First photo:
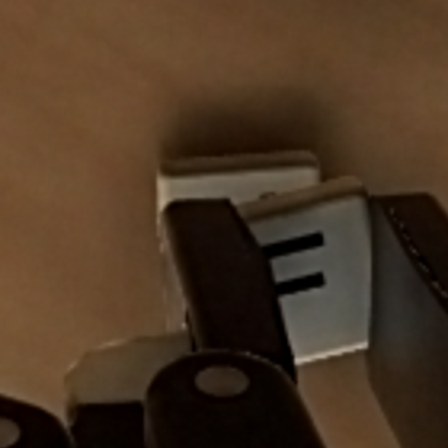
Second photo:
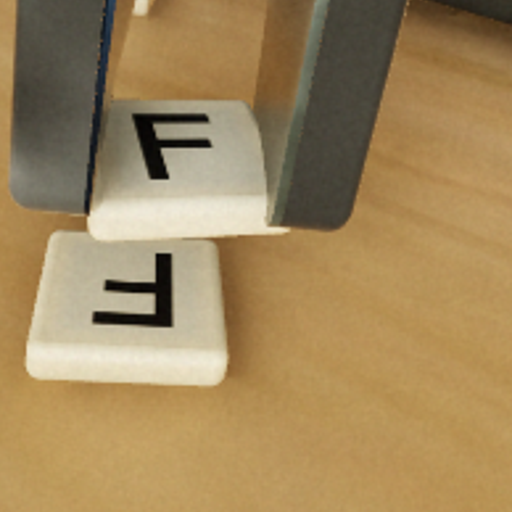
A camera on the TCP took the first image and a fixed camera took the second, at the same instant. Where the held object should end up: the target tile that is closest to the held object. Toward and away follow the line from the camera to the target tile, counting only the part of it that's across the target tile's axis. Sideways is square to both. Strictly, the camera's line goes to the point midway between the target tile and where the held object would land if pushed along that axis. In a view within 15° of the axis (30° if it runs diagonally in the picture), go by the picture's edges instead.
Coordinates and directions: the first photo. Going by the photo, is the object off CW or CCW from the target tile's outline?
It's off 10° CCW.
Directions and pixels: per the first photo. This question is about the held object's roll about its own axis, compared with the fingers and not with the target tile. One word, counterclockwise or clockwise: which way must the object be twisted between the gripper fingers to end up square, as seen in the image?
clockwise
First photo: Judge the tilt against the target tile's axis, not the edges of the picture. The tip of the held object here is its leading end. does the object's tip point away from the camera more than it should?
no
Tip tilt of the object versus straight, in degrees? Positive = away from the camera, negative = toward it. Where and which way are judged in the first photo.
-2°
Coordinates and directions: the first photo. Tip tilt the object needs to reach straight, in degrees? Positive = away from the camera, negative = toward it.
+2°
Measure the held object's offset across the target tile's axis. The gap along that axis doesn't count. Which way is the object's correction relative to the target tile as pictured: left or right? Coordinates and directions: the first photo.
Left
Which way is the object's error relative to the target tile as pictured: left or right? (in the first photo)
Right
